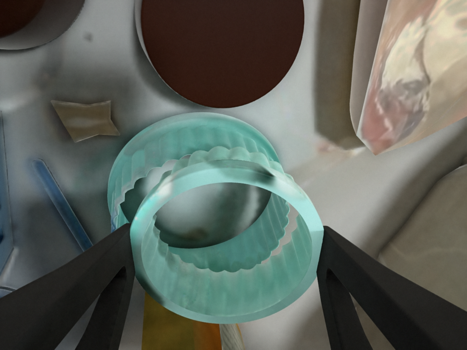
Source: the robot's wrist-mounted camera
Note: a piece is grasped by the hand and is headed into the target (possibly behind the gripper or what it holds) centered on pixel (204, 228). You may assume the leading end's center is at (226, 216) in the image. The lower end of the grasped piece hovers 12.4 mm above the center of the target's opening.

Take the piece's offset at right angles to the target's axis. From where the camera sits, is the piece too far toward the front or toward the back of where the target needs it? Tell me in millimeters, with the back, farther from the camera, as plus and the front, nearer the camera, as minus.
-14.0 mm
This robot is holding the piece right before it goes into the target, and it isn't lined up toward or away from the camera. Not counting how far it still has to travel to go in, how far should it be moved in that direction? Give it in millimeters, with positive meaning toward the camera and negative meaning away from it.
-14.0 mm
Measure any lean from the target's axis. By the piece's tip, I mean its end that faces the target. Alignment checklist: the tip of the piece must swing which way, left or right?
left
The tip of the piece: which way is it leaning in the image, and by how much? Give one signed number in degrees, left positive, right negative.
-8°
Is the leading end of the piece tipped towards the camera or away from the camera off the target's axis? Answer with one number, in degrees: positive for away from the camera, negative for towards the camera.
4
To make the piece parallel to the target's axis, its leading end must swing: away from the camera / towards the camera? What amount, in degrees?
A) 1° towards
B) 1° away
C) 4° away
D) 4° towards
D
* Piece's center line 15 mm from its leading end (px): (226, 240)
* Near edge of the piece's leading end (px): (214, 145)
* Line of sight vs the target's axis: 40°
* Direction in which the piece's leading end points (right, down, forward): [-0.03, -0.47, 0.88]
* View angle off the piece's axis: 35°
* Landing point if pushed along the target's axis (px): (222, 199)
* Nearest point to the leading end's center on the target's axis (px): (207, 247)
